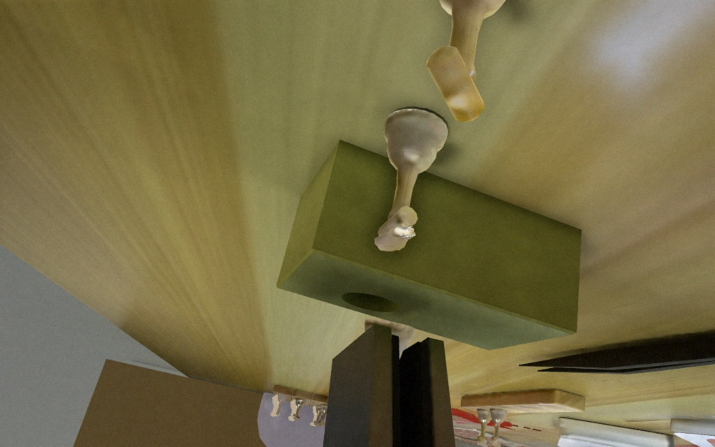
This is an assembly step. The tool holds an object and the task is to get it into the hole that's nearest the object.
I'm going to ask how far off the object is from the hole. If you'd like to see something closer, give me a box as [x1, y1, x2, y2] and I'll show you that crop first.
[300, 230, 470, 400]
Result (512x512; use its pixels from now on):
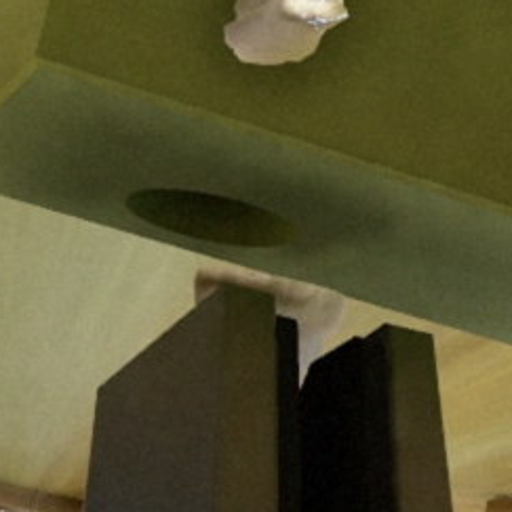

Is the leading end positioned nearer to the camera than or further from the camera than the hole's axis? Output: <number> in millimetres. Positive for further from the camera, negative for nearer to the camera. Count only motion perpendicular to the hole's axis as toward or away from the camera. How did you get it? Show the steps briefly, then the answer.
Leading end at x=271, y=283, hole at x=211, y=219
Gap along the axis ≈ 3.5 mm
Pushed straight in, it lands at x=278, y=241
Its miss has a component of 8.4 px further from the camera
Scale that way ≈ 3.28 px/mm
Offset = 8.4 / 3.28 = 2.6 mm
So: 2.6

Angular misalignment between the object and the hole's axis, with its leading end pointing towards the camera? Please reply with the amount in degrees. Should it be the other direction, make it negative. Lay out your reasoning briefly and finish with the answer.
Leading end at x=271, y=283
10 mm back along its center line: x=249, y=412
If it were straight, that would be at x=247, y=410
The difference has a component of 2.6 px further from the camera
At about 2.11 px/mm, that's 2.6 / 2.11 = 1.2 mm
Its back end leans asin(1.2 / 10) = 7° that way, so its leading end points nearer to the camera
So: 7
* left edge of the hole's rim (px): x=124, y=201
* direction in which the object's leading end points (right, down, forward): [0.19, -0.94, 0.28]
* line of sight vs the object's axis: 84 degrees
